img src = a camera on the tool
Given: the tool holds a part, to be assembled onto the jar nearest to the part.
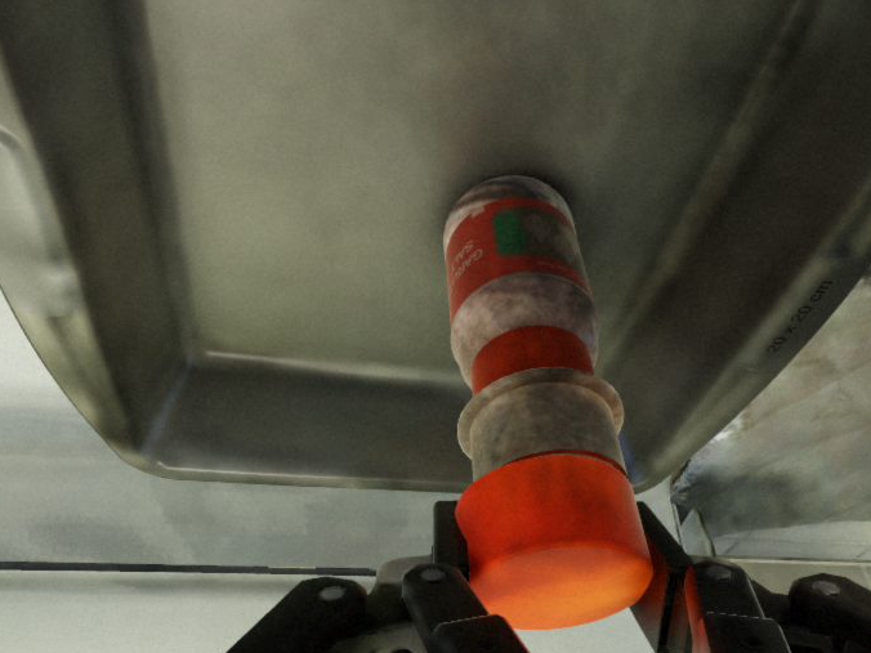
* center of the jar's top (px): (551, 496)
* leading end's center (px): (543, 508)
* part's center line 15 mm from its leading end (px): (552, 563)
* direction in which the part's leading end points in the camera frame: [-0.07, -0.80, 0.59]
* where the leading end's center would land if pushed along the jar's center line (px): (540, 493)
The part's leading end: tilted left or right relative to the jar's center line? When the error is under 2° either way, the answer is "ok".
ok
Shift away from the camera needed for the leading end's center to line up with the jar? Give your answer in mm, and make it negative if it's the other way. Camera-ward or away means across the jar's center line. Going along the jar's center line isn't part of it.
2.4
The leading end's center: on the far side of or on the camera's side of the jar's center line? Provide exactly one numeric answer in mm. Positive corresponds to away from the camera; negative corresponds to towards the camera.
-2.4
